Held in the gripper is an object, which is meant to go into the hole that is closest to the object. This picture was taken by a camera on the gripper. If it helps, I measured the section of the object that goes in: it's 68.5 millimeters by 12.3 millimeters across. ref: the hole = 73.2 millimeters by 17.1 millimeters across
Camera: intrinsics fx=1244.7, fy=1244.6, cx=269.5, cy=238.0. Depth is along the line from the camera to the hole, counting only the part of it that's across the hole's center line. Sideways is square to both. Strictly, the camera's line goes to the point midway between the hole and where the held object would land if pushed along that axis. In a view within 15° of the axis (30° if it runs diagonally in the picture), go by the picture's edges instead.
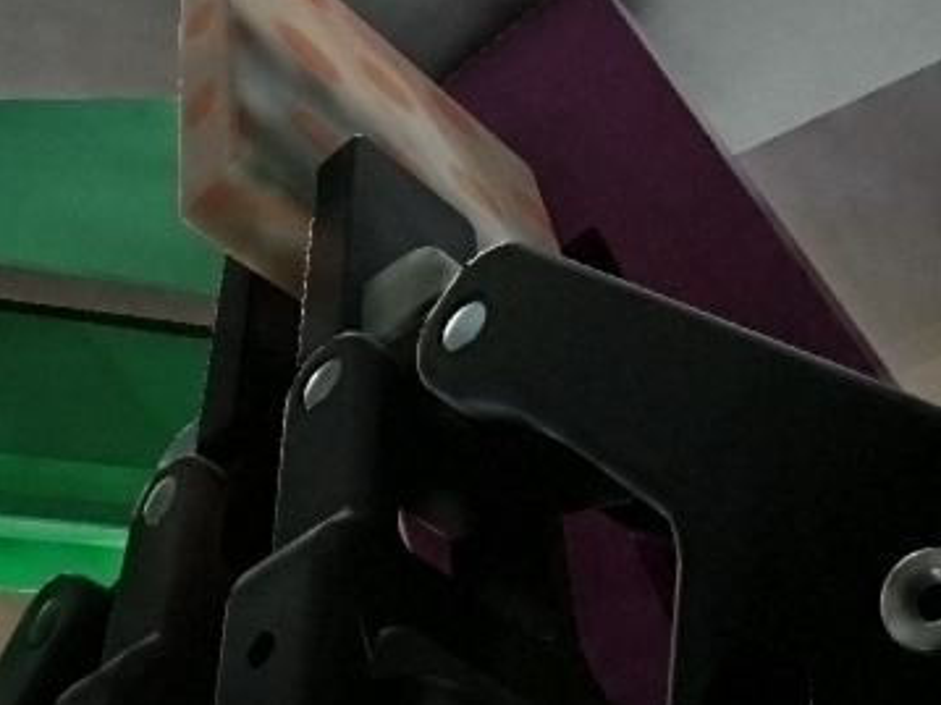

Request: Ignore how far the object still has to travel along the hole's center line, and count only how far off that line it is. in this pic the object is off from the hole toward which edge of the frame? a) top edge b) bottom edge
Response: a

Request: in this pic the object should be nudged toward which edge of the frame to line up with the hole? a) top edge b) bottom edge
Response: b

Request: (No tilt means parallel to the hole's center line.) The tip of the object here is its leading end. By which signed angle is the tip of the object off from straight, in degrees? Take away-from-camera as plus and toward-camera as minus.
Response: -5°

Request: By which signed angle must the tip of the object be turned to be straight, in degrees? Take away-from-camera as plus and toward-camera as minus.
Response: +5°

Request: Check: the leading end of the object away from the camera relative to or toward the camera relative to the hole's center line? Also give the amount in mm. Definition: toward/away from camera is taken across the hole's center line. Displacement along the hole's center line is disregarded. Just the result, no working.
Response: Away, 14 mm

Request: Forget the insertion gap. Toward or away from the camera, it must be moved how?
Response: Toward the camera

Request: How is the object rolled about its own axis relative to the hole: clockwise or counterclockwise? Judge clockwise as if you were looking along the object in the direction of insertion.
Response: Clockwise
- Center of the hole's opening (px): (628, 400)
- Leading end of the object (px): (549, 313)
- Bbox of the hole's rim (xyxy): [518, 222, 779, 628]
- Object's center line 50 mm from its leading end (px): (324, 153)
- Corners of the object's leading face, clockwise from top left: (484, 206), (532, 166), (637, 455), (571, 499)
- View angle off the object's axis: 51 deg
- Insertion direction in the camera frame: [0.68, 0.50, 0.54]
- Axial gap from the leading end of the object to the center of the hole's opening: 12 mm
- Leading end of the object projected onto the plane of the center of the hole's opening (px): (588, 345)
